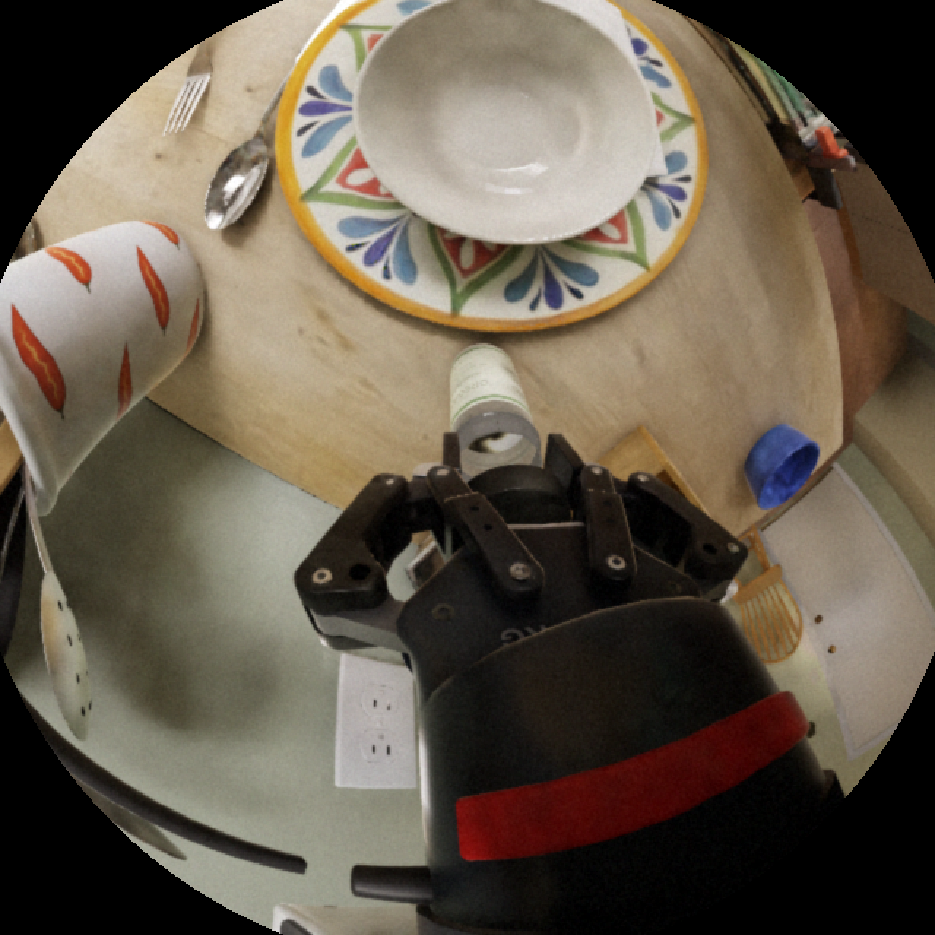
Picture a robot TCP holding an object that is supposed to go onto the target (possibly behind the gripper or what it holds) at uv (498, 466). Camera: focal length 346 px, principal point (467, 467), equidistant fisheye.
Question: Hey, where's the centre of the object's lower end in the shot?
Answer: (510, 505)
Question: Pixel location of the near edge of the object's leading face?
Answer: (503, 464)
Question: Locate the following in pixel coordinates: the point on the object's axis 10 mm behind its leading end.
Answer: (513, 522)
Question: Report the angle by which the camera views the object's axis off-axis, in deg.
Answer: 50°
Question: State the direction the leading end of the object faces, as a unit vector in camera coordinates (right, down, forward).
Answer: [-0.06, -0.68, 0.73]
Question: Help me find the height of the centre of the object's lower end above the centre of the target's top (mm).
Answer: 22 mm
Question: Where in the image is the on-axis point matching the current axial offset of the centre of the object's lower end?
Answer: (504, 499)
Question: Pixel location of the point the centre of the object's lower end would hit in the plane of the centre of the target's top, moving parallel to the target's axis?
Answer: (504, 473)
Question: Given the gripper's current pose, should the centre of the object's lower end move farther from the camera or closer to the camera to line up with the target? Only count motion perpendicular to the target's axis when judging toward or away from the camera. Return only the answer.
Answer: Closer
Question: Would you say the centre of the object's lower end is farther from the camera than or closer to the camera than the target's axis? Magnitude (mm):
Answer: Farther, 5 mm
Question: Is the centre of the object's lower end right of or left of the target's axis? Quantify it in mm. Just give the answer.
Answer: Right, 2 mm
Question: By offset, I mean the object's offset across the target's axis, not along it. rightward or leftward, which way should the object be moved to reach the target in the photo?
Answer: leftward
